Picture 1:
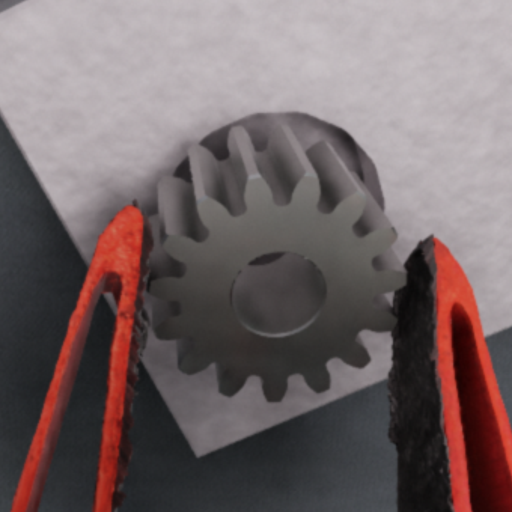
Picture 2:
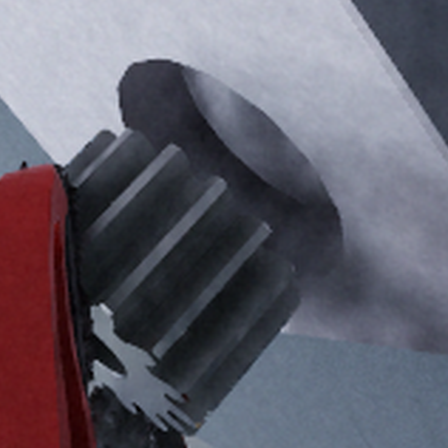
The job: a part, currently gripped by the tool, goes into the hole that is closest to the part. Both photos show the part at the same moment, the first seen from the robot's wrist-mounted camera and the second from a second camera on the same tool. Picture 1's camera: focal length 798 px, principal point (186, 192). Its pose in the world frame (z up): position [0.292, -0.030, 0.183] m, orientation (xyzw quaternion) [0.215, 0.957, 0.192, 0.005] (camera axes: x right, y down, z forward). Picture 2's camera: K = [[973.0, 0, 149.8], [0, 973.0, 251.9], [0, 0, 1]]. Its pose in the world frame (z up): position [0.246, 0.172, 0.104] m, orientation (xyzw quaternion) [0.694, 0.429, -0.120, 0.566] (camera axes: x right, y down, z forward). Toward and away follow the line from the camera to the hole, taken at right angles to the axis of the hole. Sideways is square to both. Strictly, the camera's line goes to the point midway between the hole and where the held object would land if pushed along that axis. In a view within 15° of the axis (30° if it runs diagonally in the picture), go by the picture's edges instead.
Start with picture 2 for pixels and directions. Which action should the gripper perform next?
Move the part 2 mm left and 5 mm toward the camera. Then slide it straight in.
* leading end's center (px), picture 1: (257, 229)
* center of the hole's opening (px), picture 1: (273, 219)
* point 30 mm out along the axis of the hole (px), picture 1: (304, 292)
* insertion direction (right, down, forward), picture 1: [-0.07, -0.37, 0.93]
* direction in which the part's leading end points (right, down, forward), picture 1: [-0.05, -0.38, 0.92]
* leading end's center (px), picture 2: (193, 227)
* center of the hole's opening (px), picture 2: (224, 174)
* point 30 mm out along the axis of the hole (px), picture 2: (97, 308)
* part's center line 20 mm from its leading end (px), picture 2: (111, 317)
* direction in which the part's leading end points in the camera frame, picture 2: [0.64, -0.70, 0.32]
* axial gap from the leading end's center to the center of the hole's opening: 8 mm
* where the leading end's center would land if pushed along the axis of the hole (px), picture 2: (225, 192)
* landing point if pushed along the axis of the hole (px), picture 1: (250, 212)

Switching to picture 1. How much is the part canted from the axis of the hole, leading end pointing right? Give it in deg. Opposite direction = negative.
1

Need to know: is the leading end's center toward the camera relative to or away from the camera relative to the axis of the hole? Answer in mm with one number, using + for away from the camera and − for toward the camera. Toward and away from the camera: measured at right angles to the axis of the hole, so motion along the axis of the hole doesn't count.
-3

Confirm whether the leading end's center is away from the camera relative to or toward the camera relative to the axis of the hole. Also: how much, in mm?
toward, 3 mm
